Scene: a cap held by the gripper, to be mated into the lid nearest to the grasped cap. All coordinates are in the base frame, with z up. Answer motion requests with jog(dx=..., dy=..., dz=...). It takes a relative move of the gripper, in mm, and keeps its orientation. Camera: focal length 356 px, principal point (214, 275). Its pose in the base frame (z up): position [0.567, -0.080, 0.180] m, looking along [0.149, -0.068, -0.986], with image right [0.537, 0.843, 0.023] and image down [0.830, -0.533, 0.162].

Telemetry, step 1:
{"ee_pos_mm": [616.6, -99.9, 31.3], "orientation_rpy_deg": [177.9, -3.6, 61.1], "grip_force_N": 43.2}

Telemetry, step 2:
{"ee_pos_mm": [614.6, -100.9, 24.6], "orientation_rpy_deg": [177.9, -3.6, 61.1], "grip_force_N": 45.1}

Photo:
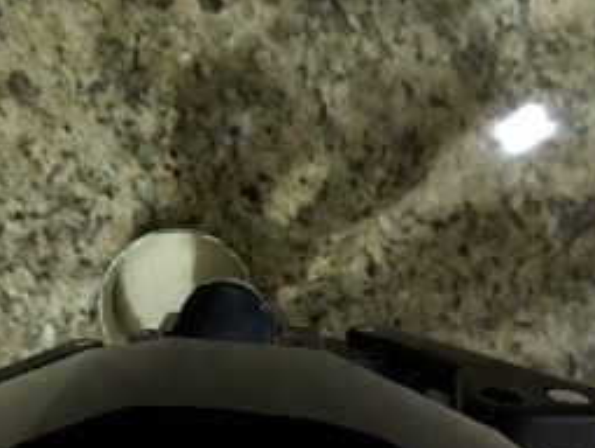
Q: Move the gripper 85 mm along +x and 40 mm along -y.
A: jog(dx=85.0, dy=-40.0, dz=0.0)
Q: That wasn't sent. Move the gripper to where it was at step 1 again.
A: jog(dx=2.0, dy=1.0, dz=6.7)
